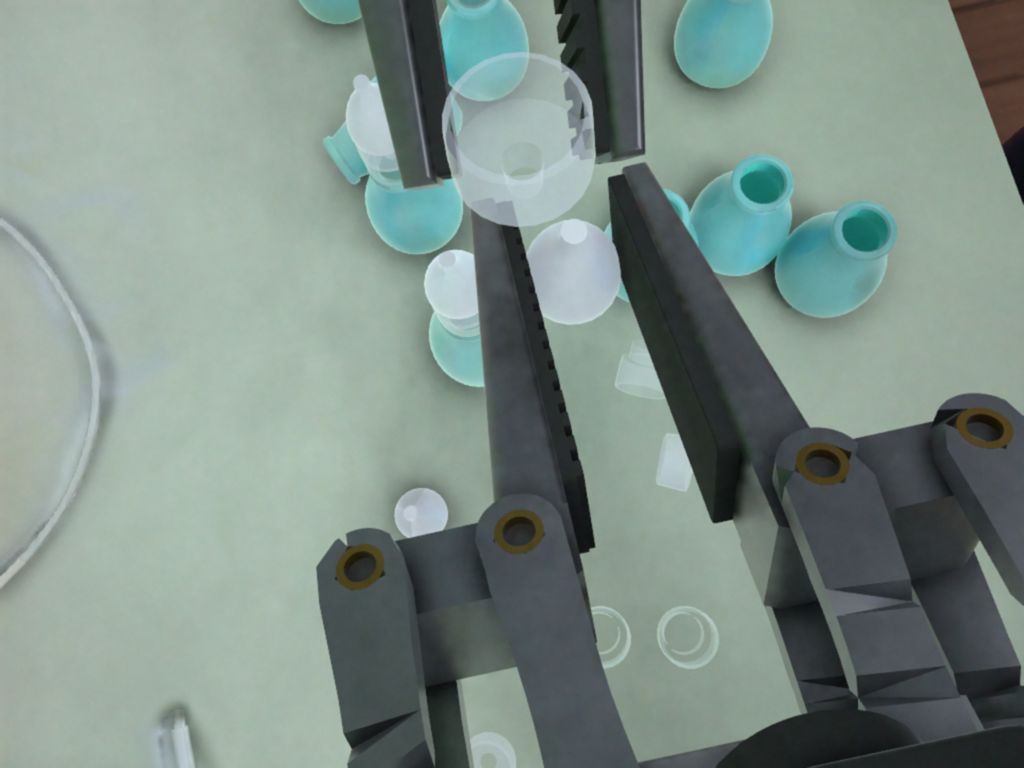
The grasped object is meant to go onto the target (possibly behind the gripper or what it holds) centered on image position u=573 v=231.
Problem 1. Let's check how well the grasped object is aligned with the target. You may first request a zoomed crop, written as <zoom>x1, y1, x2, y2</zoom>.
<zoom>450, 90, 640, 280</zoom>
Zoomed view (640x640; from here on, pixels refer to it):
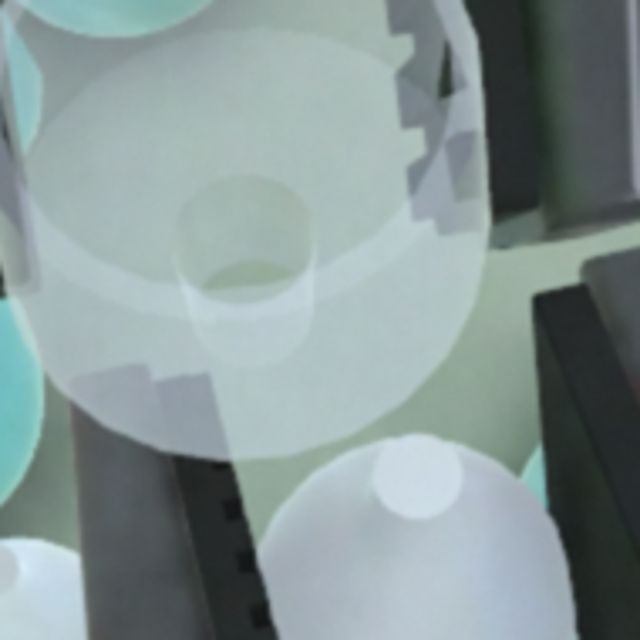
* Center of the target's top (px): (417, 475)
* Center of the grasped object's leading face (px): (252, 313)
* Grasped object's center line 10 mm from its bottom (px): (237, 187)
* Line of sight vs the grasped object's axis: 29.3°
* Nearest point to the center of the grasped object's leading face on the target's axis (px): (425, 297)
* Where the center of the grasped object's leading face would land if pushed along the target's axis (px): (269, 489)
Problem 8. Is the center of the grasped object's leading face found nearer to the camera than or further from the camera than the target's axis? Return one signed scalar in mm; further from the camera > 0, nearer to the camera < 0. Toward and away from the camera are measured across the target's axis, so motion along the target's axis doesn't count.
0
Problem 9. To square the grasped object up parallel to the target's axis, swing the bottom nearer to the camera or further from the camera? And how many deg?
4.6° further
